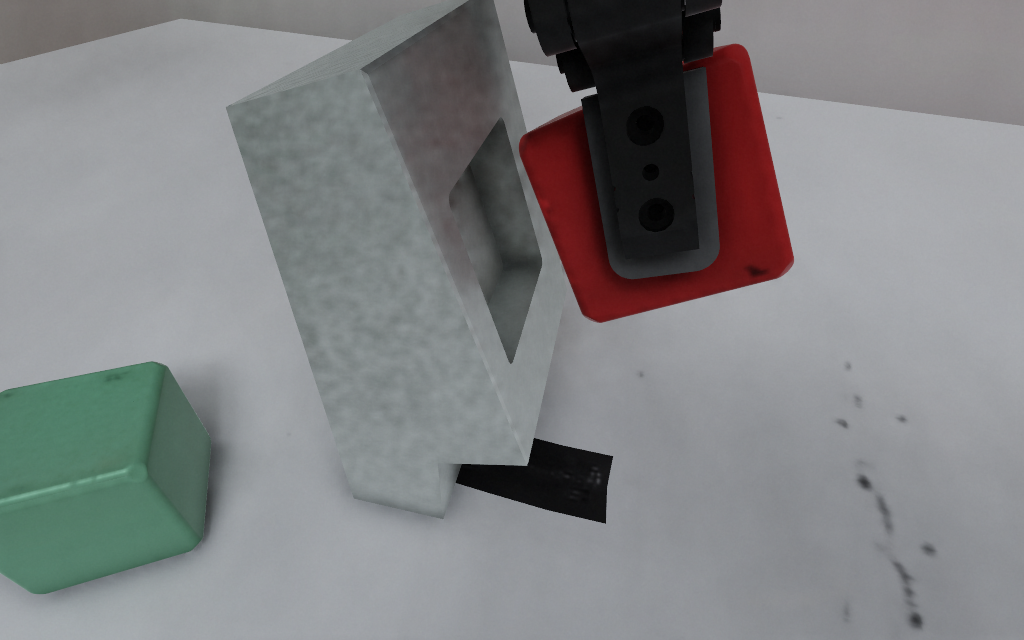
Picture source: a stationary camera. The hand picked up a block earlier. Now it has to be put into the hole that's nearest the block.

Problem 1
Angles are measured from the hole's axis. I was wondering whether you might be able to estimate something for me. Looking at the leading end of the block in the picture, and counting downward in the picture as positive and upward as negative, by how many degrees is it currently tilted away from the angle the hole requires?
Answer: +11°

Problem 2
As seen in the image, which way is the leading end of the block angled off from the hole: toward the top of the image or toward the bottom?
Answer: bottom

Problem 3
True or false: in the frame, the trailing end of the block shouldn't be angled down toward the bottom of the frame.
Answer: False

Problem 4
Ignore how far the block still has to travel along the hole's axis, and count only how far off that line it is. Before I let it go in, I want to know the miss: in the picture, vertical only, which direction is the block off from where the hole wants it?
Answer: Up

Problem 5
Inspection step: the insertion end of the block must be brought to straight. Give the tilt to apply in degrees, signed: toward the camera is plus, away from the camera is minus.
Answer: 2°

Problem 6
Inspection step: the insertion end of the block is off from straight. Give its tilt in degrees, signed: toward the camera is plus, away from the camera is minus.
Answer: -2°

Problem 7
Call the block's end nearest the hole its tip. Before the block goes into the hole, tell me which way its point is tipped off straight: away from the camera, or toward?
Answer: Away
